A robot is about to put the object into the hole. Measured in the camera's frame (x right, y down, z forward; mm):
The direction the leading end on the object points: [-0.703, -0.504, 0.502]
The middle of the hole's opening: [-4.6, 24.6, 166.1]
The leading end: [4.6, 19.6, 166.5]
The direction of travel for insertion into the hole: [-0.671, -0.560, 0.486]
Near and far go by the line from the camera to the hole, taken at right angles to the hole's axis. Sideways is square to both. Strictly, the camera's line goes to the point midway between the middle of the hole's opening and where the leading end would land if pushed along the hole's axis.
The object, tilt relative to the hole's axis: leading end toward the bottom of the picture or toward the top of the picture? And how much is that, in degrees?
down, 4°
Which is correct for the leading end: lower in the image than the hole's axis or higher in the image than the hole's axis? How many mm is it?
higher, 9.9 mm
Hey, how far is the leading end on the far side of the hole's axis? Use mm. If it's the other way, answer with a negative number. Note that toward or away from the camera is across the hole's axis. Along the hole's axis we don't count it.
1.1
